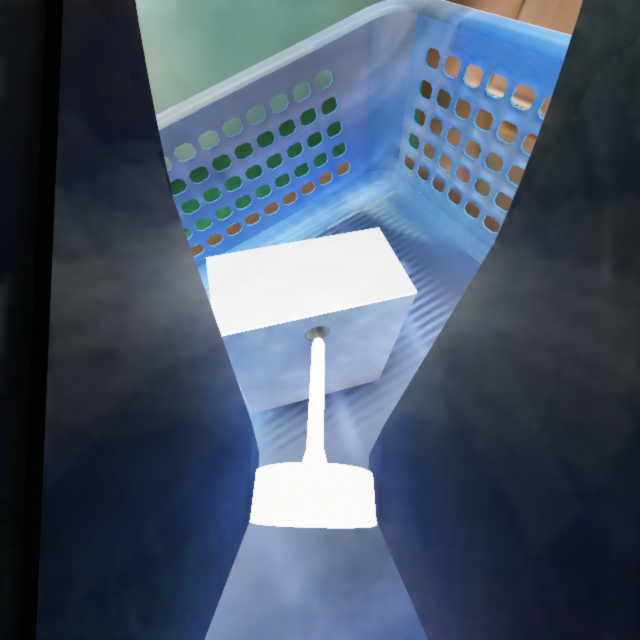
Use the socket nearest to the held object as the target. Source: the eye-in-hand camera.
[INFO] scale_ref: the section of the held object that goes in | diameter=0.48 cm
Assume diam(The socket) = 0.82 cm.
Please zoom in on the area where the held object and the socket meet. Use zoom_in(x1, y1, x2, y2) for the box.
zoom_in(270, 290, 400, 420)
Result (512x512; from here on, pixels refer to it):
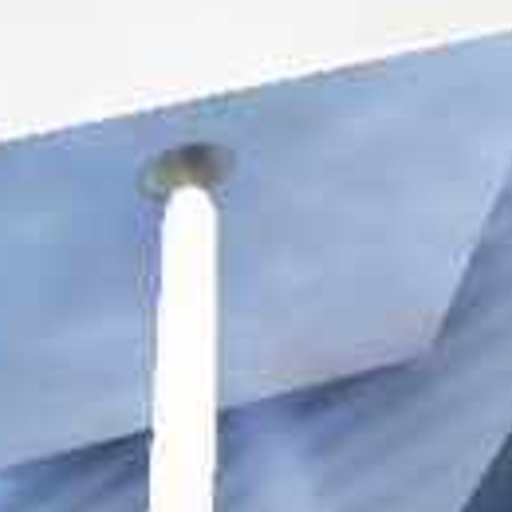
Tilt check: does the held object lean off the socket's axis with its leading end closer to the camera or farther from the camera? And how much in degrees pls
4 degrees farther
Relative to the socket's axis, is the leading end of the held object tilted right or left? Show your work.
Leading end at (190, 197)
20 mm back along its center line: (184, 399)
If it were straight, that would be at (255, 392)
The difference has a component of 69.0 px left
At about 11.88 px/mm, that's 69.0 / 11.88 = 5.8 mm
Its tail end leans asin(5.8 / 20) = 17° that way, so its leading end points right
Answer: right
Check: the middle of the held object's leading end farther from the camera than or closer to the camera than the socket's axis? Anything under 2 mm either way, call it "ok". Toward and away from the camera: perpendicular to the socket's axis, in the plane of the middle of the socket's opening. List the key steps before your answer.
Leading end at (190, 197), socket at (186, 171)
Gap along the axis ≈ 0.7 mm
Pushed straight in, it lands at (188, 190)
Its miss has a component of 19.2 px farther from the camera
Scale that way ≈ 5.42 px/mm
Offset = 19.2 / 5.42 = 3.5 mm
Answer: farther
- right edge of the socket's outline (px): (229, 157)
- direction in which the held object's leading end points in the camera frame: [0.02, -0.81, 0.58]
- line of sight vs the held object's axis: 58 degrees
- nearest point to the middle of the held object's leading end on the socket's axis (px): (188, 177)
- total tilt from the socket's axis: 17 degrees
